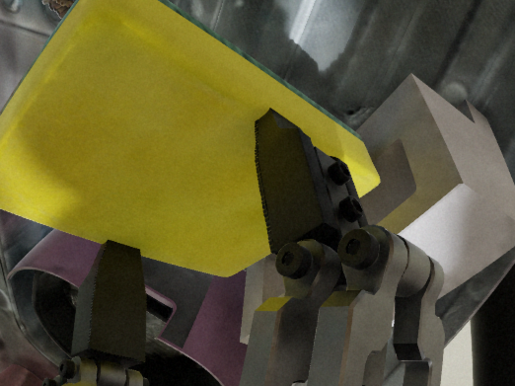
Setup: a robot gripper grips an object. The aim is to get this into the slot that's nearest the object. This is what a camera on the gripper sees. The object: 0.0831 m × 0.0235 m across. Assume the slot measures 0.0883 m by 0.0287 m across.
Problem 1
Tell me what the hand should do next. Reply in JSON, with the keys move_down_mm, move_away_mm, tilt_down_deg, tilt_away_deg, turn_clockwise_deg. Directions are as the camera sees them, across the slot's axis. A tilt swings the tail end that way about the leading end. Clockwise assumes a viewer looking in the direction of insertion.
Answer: {"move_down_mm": 0.0, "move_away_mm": -13.6, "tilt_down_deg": -3, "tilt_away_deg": 21, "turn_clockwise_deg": 1}
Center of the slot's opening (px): x=327, y=231
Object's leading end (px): x=292, y=213
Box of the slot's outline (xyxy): [261, 136, 417, 308]
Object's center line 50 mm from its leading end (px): x=201, y=175
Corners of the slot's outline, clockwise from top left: x=264, y=256, x=399, y=136, x=417, y=189, x=261, y=308
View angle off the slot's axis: 57.9°
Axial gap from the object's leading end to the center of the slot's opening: 11 mm
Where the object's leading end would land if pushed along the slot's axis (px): x=312, y=224
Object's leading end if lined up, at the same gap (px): x=306, y=220
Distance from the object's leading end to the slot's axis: 14 mm
